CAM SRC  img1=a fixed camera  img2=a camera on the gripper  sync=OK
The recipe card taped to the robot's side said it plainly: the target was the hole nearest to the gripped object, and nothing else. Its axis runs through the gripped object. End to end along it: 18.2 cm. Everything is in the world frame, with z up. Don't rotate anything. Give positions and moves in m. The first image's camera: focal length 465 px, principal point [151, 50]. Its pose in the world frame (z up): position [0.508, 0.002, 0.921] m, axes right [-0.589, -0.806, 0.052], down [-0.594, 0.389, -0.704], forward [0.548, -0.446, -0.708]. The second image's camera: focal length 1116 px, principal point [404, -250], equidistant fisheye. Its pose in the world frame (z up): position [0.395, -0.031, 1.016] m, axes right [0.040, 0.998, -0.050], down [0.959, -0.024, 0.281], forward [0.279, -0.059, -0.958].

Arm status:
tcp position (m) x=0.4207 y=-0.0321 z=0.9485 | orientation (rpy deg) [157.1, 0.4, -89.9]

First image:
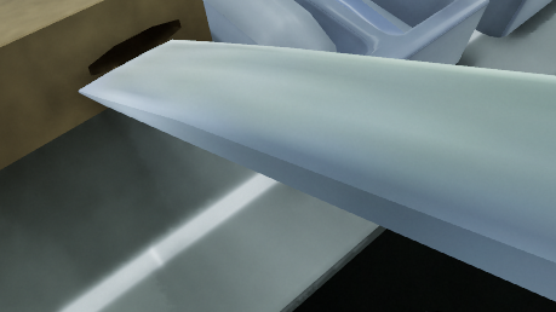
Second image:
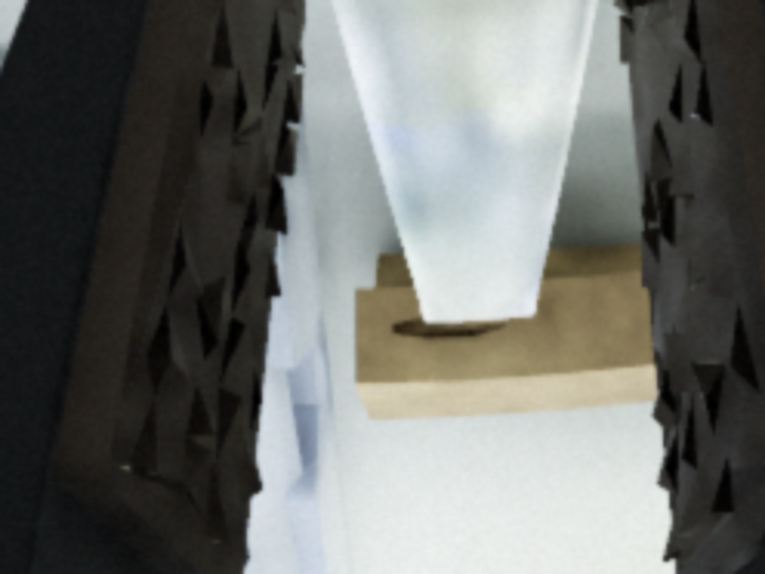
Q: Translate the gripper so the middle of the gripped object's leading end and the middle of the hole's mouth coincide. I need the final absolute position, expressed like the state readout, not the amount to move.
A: x=0.4261 y=-0.0381 z=0.9455
